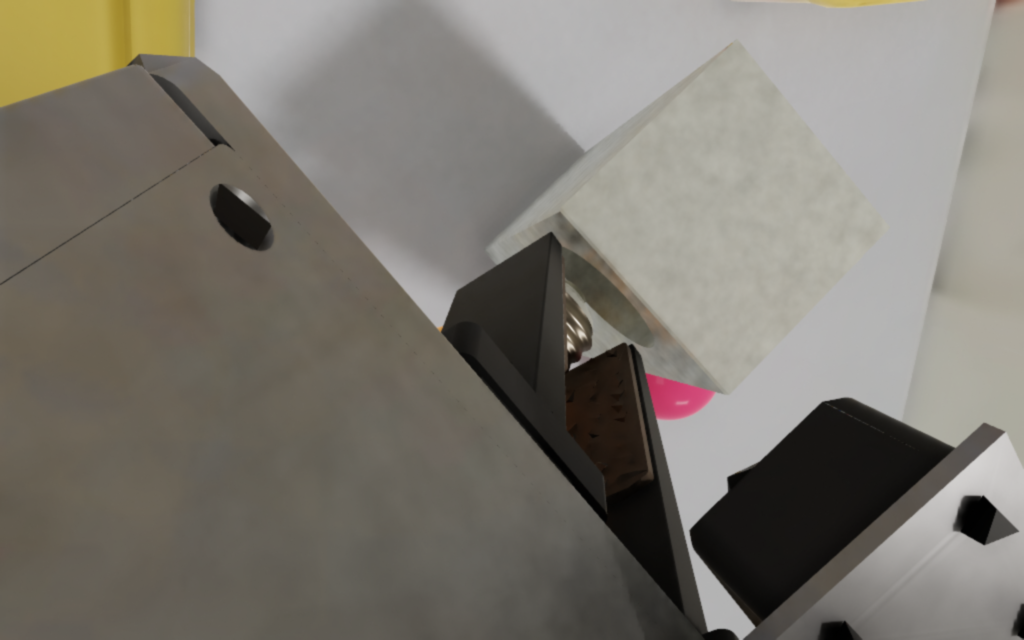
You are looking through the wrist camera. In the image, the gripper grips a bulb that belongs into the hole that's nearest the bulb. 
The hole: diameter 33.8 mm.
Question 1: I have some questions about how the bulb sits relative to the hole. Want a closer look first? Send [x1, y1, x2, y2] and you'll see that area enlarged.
[420, 100, 700, 380]
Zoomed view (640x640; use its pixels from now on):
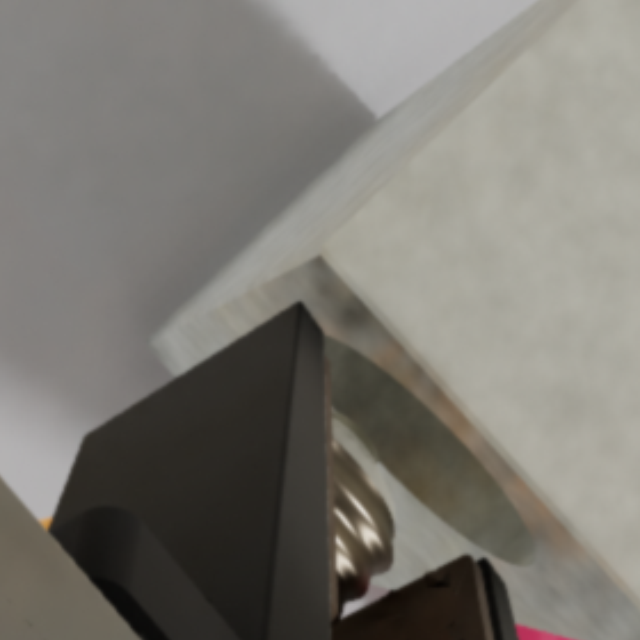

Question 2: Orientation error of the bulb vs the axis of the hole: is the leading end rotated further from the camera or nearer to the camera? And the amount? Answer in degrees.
Further, 7°

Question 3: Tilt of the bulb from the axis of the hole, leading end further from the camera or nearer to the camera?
Further

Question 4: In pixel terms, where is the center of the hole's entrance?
[415, 451]

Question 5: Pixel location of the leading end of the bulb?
[357, 433]

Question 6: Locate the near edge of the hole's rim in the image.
[445, 425]

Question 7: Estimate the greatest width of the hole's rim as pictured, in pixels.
324 px

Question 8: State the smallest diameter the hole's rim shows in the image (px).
73 px

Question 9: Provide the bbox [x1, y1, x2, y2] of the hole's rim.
[300, 332, 535, 566]

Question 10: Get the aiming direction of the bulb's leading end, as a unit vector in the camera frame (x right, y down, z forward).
[0.70, -0.68, 0.23]

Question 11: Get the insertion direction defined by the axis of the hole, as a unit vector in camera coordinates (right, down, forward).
[0.71, -0.69, 0.11]

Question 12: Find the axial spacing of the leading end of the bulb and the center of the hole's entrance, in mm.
3.1 mm

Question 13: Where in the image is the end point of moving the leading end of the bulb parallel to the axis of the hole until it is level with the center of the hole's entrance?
[377, 413]
